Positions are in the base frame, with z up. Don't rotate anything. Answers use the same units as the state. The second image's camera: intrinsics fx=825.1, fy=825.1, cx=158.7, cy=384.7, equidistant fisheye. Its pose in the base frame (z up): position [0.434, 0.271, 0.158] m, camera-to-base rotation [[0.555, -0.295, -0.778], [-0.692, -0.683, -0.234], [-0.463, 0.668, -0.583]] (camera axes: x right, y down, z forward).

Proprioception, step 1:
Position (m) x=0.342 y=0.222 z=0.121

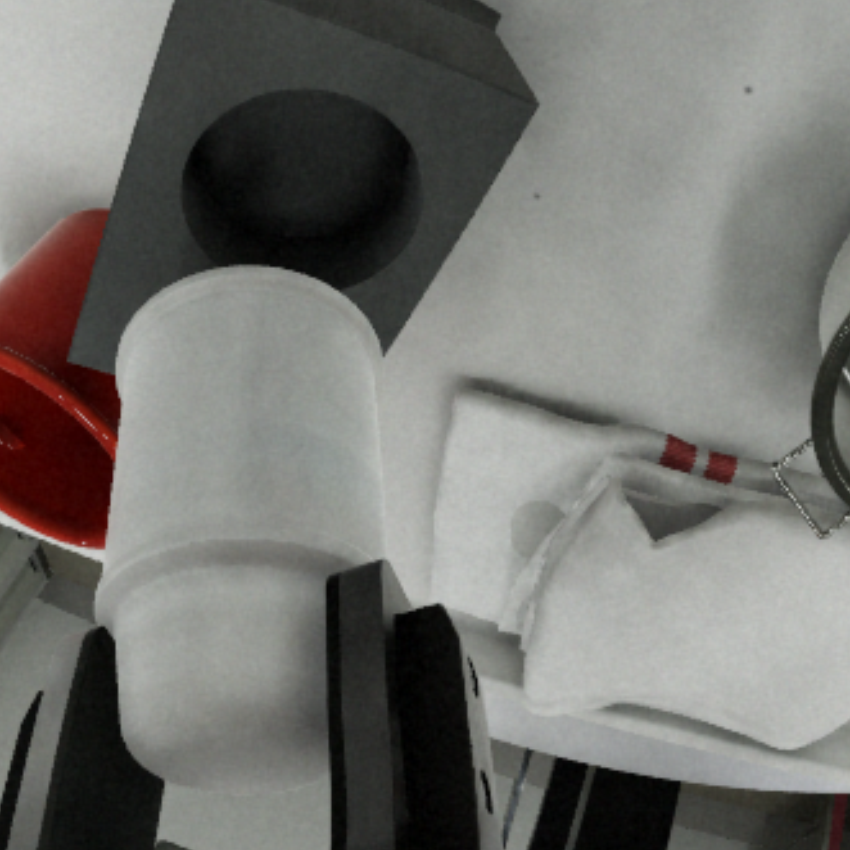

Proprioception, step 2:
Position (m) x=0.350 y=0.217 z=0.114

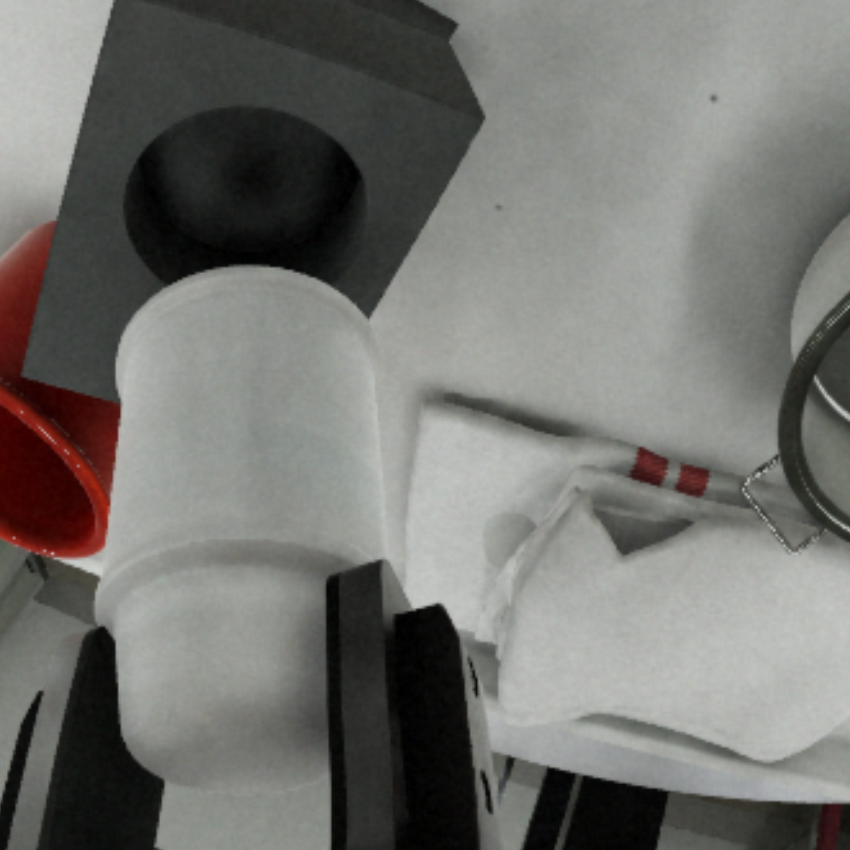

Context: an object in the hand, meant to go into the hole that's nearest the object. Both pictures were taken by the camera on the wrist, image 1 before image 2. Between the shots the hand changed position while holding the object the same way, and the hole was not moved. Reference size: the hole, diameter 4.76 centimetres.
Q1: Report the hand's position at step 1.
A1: x=0.342 y=0.222 z=0.121
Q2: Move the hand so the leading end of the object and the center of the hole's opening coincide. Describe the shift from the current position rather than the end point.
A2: x=-0.002 y=0.016 z=-0.030
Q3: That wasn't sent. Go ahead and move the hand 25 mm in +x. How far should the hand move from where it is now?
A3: x=0.025 y=0.000 z=0.000
